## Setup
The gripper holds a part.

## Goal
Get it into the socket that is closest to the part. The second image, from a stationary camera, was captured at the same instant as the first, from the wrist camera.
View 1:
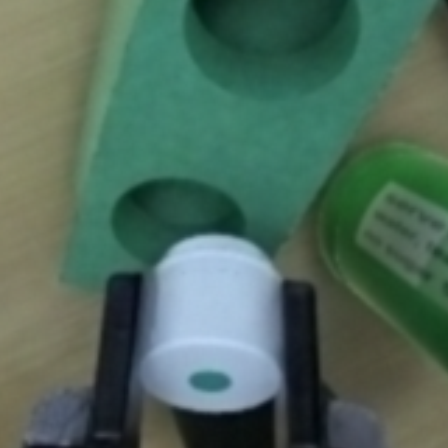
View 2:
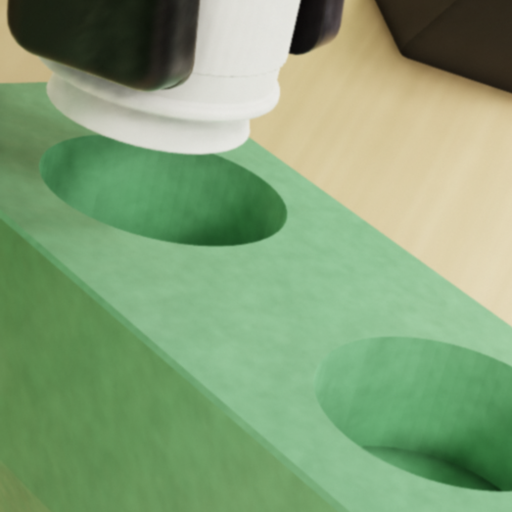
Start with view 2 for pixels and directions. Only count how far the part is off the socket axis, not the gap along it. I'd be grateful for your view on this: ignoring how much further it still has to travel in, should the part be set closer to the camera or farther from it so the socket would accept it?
farther

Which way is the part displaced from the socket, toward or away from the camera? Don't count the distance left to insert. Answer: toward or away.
toward

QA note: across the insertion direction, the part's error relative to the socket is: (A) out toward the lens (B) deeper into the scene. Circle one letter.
A

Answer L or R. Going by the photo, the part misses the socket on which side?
L

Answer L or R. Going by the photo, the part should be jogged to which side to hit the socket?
R

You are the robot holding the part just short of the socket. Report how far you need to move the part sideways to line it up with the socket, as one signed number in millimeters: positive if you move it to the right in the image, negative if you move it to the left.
+4.1 mm
